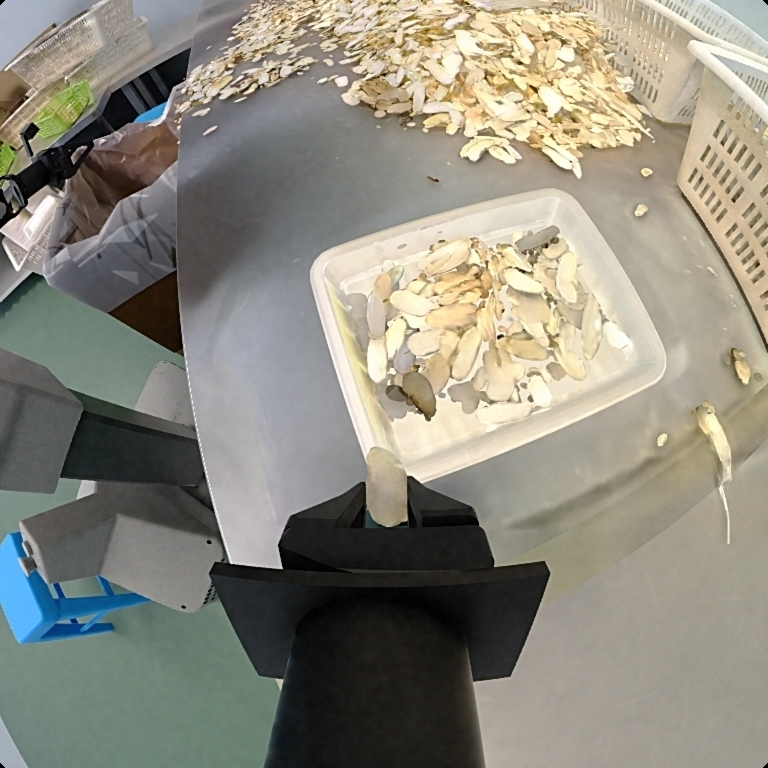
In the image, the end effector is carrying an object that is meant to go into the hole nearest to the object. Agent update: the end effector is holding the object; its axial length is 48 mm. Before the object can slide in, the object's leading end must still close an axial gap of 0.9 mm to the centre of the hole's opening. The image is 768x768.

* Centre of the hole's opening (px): (401, 523)
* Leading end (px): (392, 526)
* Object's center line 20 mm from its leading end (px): (387, 494)
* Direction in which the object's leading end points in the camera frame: [0.14, 0.99, 0.08]
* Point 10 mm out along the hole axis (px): (398, 509)
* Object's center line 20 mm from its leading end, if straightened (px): (386, 497)
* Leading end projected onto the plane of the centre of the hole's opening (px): (392, 527)
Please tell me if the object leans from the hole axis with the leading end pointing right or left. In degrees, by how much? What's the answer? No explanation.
2° left
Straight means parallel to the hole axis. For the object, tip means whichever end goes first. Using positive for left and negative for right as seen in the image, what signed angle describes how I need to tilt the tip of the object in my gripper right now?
-2°
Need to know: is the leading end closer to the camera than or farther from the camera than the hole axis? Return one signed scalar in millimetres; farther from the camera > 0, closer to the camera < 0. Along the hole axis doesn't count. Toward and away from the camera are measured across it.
-2.4
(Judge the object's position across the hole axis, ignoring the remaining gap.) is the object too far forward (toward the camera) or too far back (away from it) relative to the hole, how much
too far forward, 2.4 mm
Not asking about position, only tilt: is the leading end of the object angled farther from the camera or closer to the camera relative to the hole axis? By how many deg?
9° closer
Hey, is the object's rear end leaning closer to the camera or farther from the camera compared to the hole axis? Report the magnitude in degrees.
9° farther
